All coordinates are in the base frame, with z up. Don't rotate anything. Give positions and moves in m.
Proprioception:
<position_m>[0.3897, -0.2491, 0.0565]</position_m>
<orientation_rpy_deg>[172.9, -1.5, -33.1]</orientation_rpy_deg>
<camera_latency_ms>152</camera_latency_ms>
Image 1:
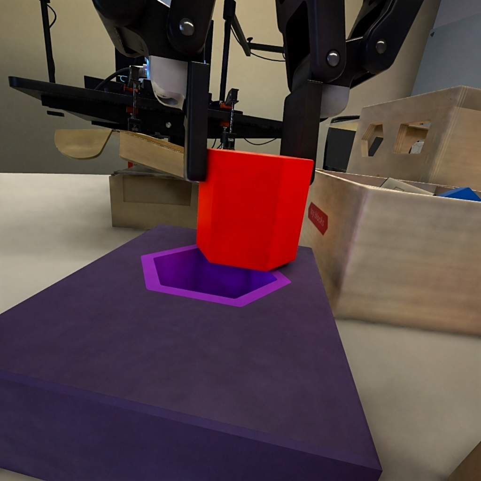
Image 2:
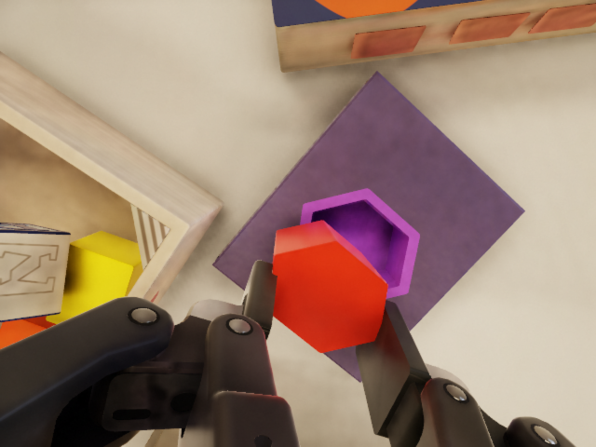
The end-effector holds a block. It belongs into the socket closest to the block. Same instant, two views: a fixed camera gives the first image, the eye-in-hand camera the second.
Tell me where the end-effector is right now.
[0.3897, -0.2491, 0.0565]

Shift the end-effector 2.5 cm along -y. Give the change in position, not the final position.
[0.0000, -0.0250, 0.0000]

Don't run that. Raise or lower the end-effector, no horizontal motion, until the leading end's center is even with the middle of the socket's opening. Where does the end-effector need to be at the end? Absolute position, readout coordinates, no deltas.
[0.3897, -0.2491, 0.0541]

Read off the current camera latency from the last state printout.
152 ms
